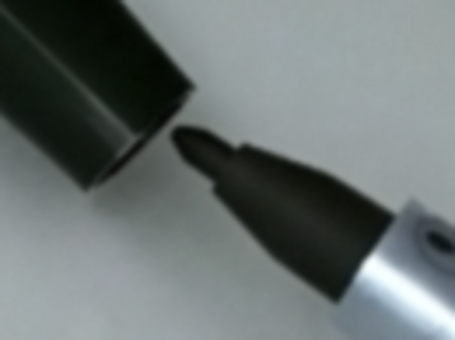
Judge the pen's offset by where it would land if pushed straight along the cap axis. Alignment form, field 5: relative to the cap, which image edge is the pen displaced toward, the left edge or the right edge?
Right edge
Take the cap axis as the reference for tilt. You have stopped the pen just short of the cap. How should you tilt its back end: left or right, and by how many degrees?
Left, 12°
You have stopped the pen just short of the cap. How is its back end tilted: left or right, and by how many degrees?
Right, 12°
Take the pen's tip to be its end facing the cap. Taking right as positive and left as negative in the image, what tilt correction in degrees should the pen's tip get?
12°
